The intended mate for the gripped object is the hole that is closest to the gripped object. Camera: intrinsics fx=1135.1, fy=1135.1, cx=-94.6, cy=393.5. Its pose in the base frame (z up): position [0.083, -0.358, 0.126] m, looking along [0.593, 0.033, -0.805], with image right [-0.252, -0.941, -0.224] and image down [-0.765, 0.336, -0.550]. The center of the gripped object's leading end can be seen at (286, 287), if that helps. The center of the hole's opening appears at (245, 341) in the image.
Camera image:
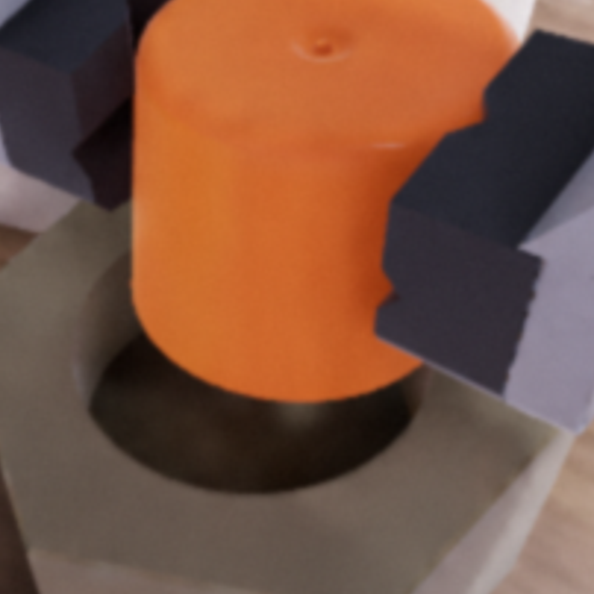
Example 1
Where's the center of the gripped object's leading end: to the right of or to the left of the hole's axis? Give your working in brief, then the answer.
Bottom at (286, 287), hole at (245, 341)
Gap along the axis ≈ 7.7 mm
Pushed straight in, it lands at (283, 339)
Its miss has a component of 37.5 px right
Scale that way ≈ 11.24 px/mm
Offset = 37.5 / 11.24 = 3.3 mm
=> Right
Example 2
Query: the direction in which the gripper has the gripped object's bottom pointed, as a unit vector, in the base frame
[-0.10, 0.11, -0.99]
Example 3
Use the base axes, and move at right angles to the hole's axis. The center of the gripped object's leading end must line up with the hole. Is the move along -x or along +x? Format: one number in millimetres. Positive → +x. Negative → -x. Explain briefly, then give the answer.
Move right ≈ -3.3 mm, along [-0.45, -0.89, 0.00]
Move to the far side ≈ -0.4 mm, along [0.89, -0.45, 0.00]
x: -3.3 × -0.45 + -0.4 × 0.89 = 1.1 mm
=> 1.1
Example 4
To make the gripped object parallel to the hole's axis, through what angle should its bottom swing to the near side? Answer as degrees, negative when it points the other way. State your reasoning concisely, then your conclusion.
If it were straight, the gripped object would be seen about 39° from end-on
It's seen about 47° from end-on
Its upper end leans 47 - 39 = 8° to the far side, so its bottom points to the near side
=> -8
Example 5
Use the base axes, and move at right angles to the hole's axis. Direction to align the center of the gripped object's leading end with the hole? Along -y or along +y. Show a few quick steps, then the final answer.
Move right ≈ -3.3 mm, along [-0.45, -0.89, 0.00]
Move to the far side ≈ -0.4 mm, along [0.89, -0.45, 0.00]
y: -3.3 × -0.89 + -0.4 × -0.45 = 3.1 mm
=> +y
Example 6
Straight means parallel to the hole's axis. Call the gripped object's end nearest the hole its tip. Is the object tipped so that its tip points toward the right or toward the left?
Its tip points toward the left.
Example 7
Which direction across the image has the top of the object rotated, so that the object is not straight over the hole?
Right
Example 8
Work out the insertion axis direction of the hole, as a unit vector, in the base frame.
[0.00, 0.00, -1.00]
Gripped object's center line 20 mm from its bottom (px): (316, 91)
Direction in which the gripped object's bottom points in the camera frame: [0.14, 0.66, 0.74]
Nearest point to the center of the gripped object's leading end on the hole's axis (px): (246, 290)
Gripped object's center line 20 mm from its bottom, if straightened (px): (299, 116)
